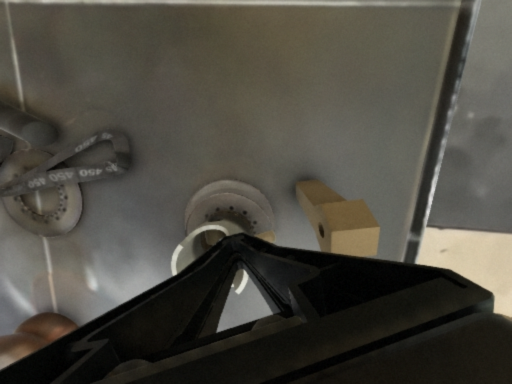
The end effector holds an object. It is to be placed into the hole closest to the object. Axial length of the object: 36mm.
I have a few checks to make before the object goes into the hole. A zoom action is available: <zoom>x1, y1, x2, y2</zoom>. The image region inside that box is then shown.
<zoom>250, 180, 350, 280</zoom>
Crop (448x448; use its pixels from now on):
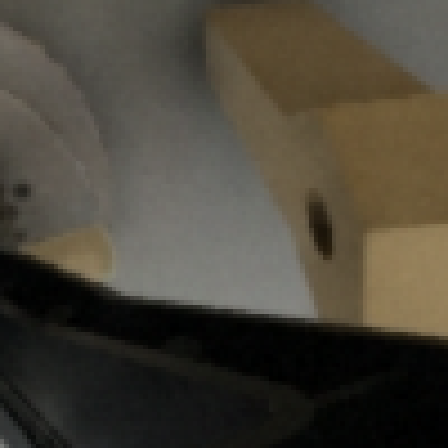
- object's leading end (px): (107, 250)
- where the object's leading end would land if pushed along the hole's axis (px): (320, 228)
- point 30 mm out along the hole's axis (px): (89, 247)
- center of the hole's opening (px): (318, 223)
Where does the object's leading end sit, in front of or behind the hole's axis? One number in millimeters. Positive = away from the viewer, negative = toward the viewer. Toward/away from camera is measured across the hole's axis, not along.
-0.4
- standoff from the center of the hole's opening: 27.6 mm
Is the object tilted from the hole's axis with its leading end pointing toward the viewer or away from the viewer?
away
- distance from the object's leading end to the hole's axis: 0.8 mm
